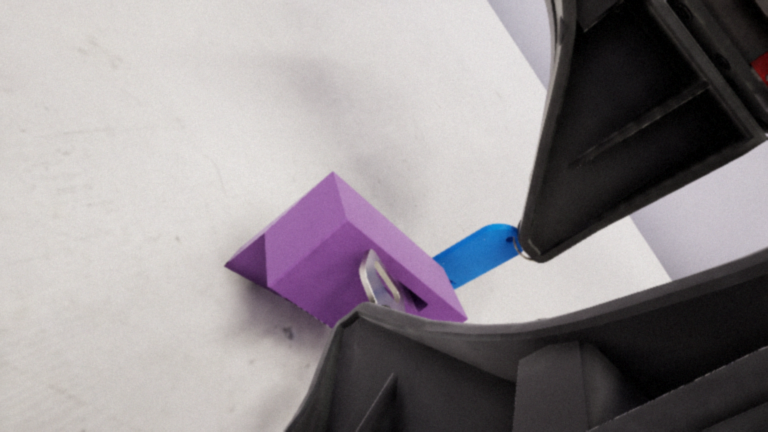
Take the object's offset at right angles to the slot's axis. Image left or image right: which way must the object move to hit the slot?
Image right
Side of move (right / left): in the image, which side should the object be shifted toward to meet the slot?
Right
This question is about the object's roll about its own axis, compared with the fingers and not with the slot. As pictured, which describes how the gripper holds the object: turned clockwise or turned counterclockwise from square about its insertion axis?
It's held turned clockwise from square.
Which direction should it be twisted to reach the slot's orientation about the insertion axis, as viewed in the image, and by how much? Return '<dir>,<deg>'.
counterclockwise,12
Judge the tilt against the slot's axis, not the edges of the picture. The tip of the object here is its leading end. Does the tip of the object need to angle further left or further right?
Further left
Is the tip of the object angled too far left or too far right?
Too far right
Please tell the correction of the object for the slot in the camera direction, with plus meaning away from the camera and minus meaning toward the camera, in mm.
+9.0 mm
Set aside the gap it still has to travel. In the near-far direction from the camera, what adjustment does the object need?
Move it farther from the camera.
